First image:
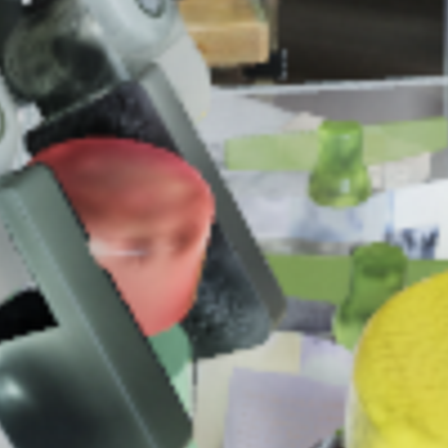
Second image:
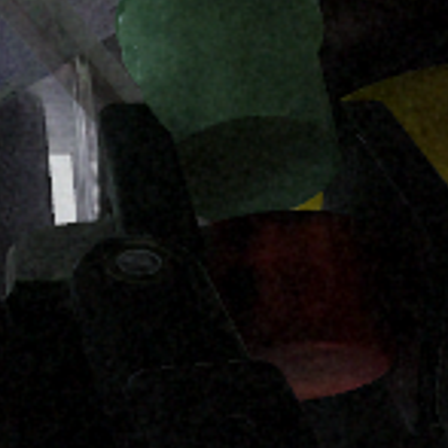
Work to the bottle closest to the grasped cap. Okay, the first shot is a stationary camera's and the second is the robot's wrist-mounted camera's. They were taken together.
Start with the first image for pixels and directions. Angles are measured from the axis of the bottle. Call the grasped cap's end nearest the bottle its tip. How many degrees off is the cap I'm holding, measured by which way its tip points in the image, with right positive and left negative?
-8°
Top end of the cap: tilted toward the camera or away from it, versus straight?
Toward
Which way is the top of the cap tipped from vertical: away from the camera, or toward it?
toward
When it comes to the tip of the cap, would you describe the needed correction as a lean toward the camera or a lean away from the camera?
Toward
